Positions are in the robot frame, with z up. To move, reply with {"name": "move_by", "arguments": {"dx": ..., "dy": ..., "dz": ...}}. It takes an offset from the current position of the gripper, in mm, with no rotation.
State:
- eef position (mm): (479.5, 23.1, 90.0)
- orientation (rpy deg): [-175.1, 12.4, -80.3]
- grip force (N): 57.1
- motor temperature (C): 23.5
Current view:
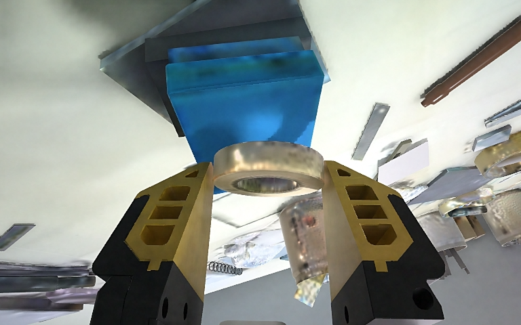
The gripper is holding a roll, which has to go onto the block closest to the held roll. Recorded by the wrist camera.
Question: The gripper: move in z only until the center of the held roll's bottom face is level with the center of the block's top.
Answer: {"name": "move_by", "arguments": {"dx": 0.0, "dy": 0.0, "dz": -16.4}}
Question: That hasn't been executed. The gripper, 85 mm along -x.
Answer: {"name": "move_by", "arguments": {"dx": -85.0, "dy": 0.0, "dz": 0.0}}
